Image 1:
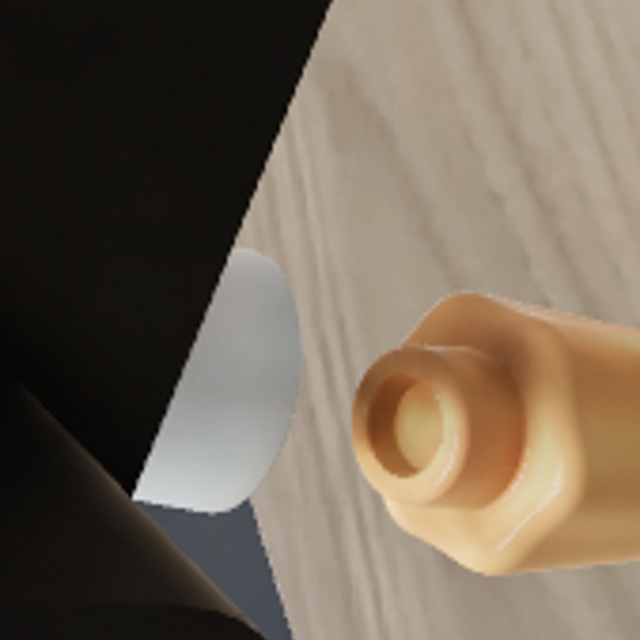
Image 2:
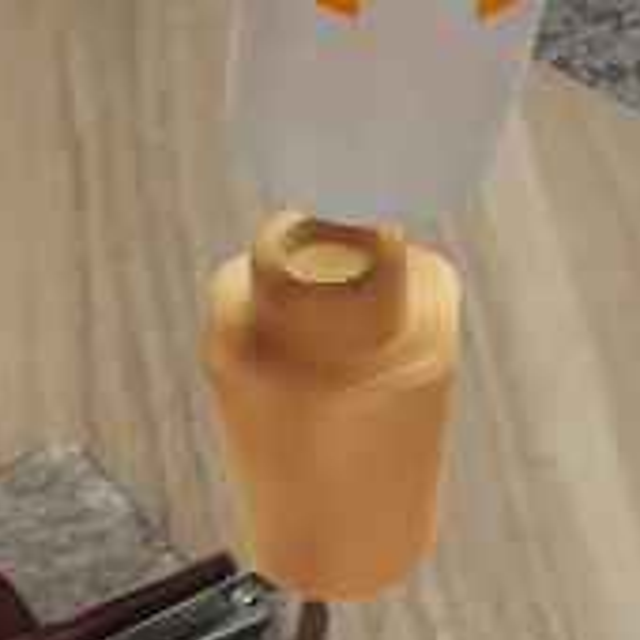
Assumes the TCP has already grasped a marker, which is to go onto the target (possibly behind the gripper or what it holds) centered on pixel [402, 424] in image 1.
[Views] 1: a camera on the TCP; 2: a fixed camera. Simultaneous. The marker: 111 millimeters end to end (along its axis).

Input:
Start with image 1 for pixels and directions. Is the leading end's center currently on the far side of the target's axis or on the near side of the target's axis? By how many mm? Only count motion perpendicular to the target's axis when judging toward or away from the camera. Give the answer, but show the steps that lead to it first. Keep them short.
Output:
Image 1: leading end at (229, 380), target at (402, 424)
Image 2: leading end at (364, 120), target at (327, 246)
Let g be the gap along the axis, d the offset away from image 1's camera, and s the offset downward in image 1
s ≈ -1.9 mm
In image 1 it looks 11.1 mm out along the axis: 0.7 g + 0.71 d + 0.01 s = 11.1
In image 2 it looks 2.6 mm across the axis (right is positive): 0.96 d + 0.29 s = 2.6
Solving: g = 12.6 mm, d = 3.3 mm
Answer: Far side, 3.3 mm

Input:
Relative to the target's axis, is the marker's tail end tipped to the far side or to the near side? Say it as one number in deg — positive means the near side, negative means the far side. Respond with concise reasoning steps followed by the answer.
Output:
If it were straight, the marker would be seen about 49° from end-on
It's seen about 60° from end-on
Its tail end leans 60 - 49 = 11° to the far side, so its leading end points to the near side
Answer: -11

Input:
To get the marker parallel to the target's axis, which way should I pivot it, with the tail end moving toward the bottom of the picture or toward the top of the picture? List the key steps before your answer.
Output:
Leading end at (229, 380)
10 mm back along its center line: (95, 352)
If it were straight, that would be at (108, 369)
The difference has a component of 15.9 px toward the top of the picture
At about 15.62 px/mm, that's 15.9 / 15.62 = 1.0 mm
Its tail end leans asin(1.0 / 10) = 6° that way, so its leading end points toward the bottom of the picture
Answer: Down

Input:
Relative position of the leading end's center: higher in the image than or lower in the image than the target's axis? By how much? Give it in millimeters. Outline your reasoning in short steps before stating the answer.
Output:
Leading end at (229, 380), target at (402, 424)
Gap along the axis ≈ 12.5 mm
Pushed straight on, it lands at (369, 392)
Its miss has a component of 28.5 px toward the top of the picture
Scale that way ≈ 14.67 px/mm
Offset = 28.5 / 14.67 = 1.9 mm
Answer: Higher, 1.9 mm
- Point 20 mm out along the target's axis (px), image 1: (170, 405)
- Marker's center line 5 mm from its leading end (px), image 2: (375, 61)
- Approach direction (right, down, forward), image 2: [0.12, 0.57, 0.81]
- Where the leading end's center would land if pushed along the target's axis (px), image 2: (366, 272)
